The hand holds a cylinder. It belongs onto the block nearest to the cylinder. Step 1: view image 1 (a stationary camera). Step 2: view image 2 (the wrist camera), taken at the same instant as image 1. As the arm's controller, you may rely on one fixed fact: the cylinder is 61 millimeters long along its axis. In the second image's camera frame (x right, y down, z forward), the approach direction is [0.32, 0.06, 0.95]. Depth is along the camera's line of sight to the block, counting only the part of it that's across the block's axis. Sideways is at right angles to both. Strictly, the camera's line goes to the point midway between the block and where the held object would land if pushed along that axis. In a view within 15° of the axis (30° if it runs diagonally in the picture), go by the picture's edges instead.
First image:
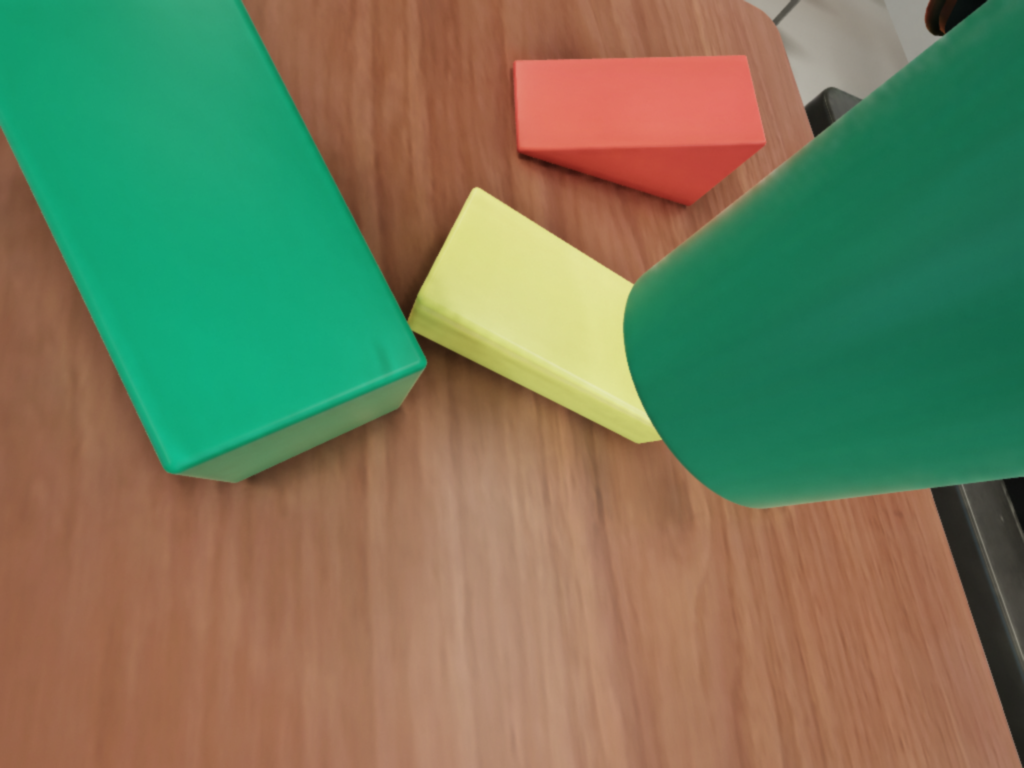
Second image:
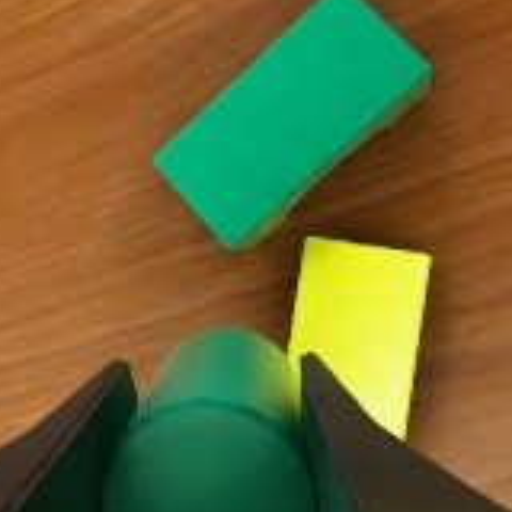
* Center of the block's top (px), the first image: (583, 313)
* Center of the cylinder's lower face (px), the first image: (714, 378)
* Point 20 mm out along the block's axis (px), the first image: (652, 263)
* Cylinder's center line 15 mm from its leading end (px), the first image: (865, 313)
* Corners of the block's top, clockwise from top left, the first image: (475, 181), (704, 325), (685, 439), (414, 297)
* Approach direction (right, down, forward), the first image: [-0.39, 0.24, 0.89]
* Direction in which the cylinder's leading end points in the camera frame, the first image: [-0.49, 0.37, 0.79]
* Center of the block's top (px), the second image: (347, 373)
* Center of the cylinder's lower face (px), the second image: (227, 397)
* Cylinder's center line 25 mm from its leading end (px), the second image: (222, 434)
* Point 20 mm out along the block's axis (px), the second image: (340, 386)
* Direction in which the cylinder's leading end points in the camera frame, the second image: [0.15, -0.03, 0.99]
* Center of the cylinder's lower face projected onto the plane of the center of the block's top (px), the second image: (253, 376)
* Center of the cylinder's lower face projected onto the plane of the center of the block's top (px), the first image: (577, 420)

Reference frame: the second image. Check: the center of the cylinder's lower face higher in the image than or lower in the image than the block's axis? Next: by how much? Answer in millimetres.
1.8 mm lower

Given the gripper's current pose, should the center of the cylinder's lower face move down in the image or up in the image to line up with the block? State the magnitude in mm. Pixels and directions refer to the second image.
1.8 mm up

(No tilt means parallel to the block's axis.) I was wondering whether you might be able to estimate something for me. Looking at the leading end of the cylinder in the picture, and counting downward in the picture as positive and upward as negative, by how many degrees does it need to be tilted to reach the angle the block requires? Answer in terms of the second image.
+5°

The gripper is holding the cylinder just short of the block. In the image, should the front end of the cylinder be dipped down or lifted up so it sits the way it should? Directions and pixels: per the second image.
down

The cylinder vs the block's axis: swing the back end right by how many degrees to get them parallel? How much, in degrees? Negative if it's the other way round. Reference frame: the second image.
-10

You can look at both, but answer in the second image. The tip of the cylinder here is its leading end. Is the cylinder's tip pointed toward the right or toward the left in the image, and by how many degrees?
Toward the left, 10°

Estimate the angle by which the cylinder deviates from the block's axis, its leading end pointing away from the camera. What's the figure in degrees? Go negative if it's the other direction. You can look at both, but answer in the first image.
-10
